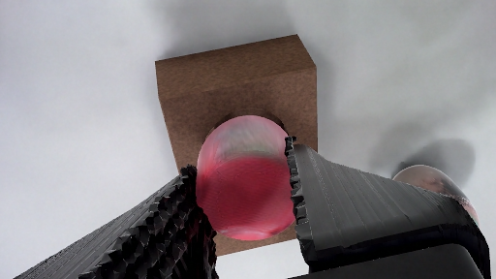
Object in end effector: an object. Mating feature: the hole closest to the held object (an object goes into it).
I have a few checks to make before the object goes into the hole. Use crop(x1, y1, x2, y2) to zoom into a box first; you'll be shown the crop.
crop(70, 0, 340, 270)
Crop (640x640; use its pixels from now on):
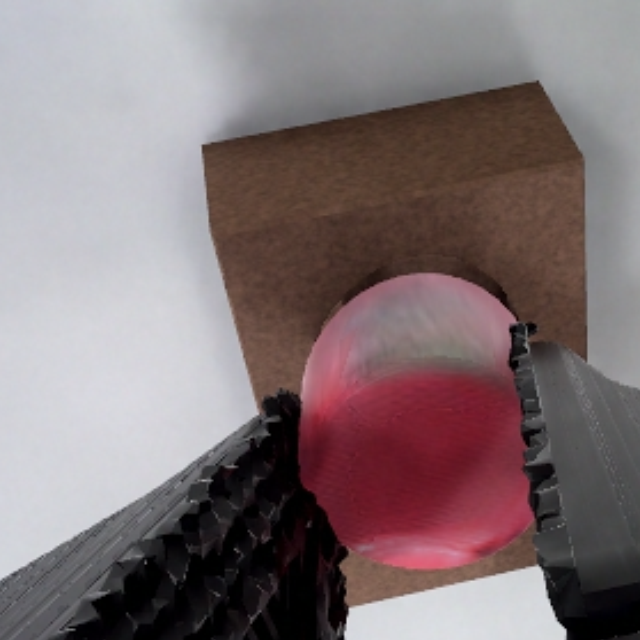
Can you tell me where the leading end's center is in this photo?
(419, 388)
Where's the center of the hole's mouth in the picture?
(417, 366)
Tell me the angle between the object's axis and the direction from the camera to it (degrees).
44
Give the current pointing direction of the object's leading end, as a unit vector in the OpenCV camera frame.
[-0.07, -0.65, 0.75]
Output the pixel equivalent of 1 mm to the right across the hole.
7.5
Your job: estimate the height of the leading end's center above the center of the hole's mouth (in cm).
1.43
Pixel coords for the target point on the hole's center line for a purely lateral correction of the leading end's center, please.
(439, 440)
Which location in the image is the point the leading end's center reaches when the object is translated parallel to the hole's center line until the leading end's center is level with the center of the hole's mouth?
(398, 315)
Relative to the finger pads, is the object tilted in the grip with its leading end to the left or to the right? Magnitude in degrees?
0 degrees
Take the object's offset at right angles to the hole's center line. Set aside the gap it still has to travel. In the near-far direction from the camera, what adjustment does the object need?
Move it farther from the camera.
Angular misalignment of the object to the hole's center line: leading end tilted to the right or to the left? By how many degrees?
7 degrees right
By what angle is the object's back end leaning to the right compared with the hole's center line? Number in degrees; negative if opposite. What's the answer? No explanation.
-7
